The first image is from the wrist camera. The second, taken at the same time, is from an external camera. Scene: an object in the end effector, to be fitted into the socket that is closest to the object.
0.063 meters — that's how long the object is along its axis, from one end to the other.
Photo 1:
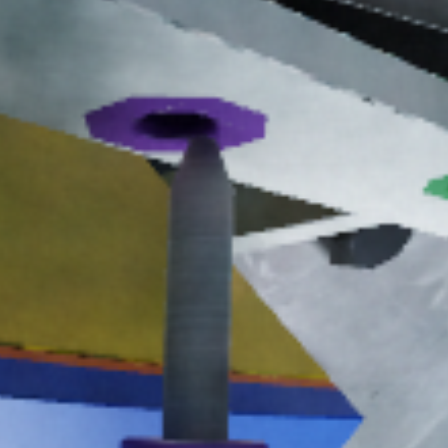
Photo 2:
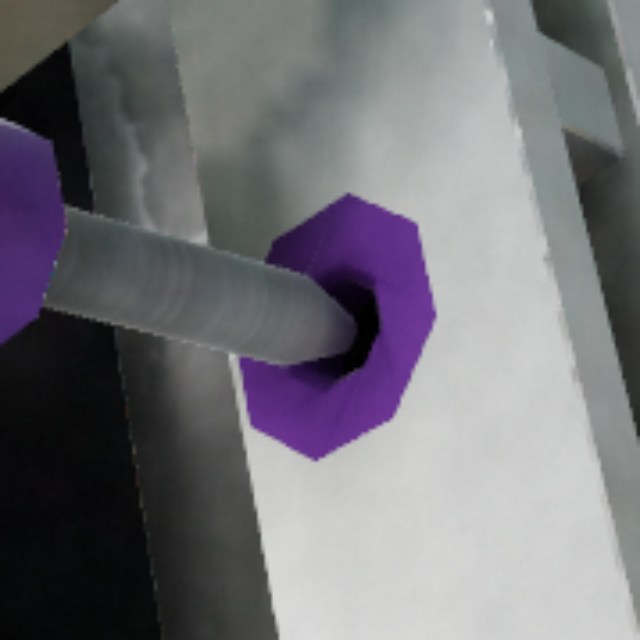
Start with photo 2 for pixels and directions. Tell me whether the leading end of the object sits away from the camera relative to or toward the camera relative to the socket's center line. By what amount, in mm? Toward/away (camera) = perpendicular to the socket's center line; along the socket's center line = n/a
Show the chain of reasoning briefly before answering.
Photo 2: leading end at (345, 334), socket at (331, 326)
Photo 1: leading end at (203, 137), socket at (176, 126)
Let g be the gap along the axis, d the offset away from photo 2's camera, and s the offset downward in photo 2
s ≈ 0.2 mm
In photo 2 it looks -1.0 mm out along the axis: 0.71 g + 0.7 d = -1.0
In photo 1 it looks 2.6 mm across the axis (right is positive): -1.0 d + 0.1 s = 2.6
Solving: g = 1.1 mm, d = -2.6 mm
Final answer: 2.6 mm toward
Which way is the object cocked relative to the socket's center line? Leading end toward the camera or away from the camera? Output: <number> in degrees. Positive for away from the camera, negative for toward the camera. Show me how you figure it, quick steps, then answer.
Leading end at (345, 334)
20 mm back along its center line: (107, 270)
If it were straight, that would be at (120, 250)
The difference has a component of 6.9 px away from the camera
At about 10.73 px/mm, that's 6.9 / 10.73 = 0.6 mm
Its tail end leans asin(0.6 / 20) = 2° that way, so its leading end points toward the camera
Final answer: -2
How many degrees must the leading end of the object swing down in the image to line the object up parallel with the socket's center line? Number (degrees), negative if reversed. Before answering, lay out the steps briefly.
Leading end at (345, 334)
20 mm back along its center line: (107, 270)
If it were straight, that would be at (120, 250)
The difference has a component of 23.3 px down in the image
At about 16.95 px/mm, that's 23.3 / 16.95 = 1.4 mm
Its tail end leans asin(1.4 / 20) = 4° that way, so its leading end points up in the image
Final answer: 4
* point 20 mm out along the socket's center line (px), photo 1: (174, 337)
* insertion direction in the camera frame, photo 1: [-0.01, -0.92, 0.39]
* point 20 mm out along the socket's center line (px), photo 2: (109, 243)
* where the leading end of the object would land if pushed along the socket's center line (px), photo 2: (356, 338)
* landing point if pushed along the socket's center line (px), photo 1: (203, 126)
